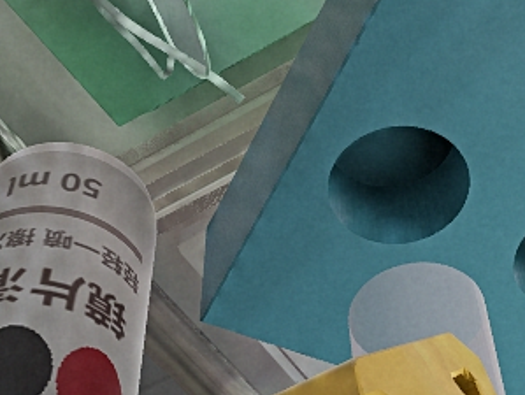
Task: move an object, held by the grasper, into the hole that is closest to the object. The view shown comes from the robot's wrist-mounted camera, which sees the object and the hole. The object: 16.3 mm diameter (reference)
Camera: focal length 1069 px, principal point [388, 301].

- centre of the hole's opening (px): [399, 187]
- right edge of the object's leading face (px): [485, 305]
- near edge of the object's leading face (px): [408, 263]
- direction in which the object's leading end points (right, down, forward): [-0.09, -0.65, 0.75]
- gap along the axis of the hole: 33 mm
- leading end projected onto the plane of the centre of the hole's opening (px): [393, 162]
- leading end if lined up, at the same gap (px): [423, 342]
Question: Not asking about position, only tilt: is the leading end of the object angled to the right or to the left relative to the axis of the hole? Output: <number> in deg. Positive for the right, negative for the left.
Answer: -0.4
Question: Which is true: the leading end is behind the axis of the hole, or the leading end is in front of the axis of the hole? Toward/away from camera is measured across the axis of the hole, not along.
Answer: in front
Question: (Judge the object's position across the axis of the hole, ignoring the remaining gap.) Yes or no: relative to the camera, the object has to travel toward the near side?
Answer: No
